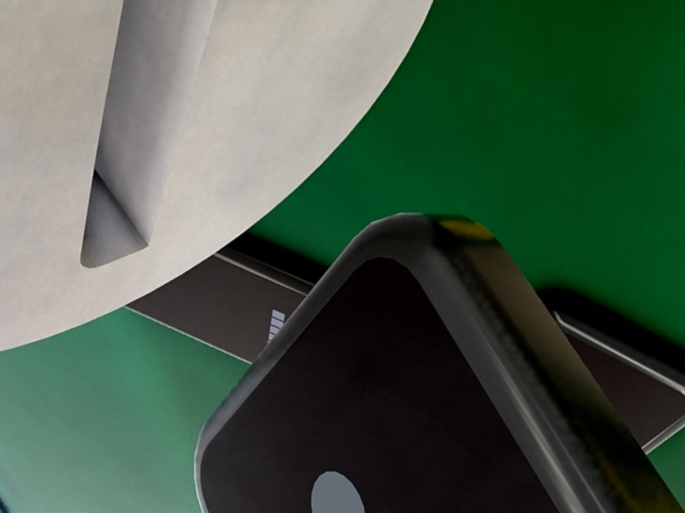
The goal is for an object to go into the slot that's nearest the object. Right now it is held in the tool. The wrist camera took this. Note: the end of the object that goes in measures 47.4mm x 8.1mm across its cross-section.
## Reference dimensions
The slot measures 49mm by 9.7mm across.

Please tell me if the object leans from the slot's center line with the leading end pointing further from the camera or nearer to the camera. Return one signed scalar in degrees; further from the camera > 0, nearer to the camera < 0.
9

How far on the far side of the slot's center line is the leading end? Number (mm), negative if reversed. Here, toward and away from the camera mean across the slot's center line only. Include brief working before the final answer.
Leading end at (291, 331), slot at (145, 120)
Gap along the axis ≈ 22.4 mm
Pushed straight in, it lands at (172, 169)
Its miss has a component of 55.5 px further from the camera
Scale that way ≈ 5.03 px/mm
Offset = 55.5 / 5.03 = 11.0 mm
Final answer: 11.0

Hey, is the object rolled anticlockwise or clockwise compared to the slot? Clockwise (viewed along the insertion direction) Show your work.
Across its leading end, its midline runs from (262, 335) to (319, 327)
Matched to the slot, that would run from (258, 340) to (323, 322)
So it's rolled about 14° clockwise
Final answer: Clockwise

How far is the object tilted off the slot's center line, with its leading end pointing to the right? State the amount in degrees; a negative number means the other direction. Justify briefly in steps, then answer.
Leading end at (291, 331)
10 mm back along its center line: (336, 417)
If it were straight, that would be at (351, 412)
The difference has a component of 15.3 px to the left
At about 10.48 px/mm, that's 15.3 / 10.48 = 1.5 mm
Its tail end leans asin(1.5 / 10) = 9° that way, so its leading end points to the right
Final answer: 9
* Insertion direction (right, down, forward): [-0.59, -0.76, 0.28]
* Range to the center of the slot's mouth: 8.3 cm
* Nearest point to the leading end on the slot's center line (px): (279, 301)
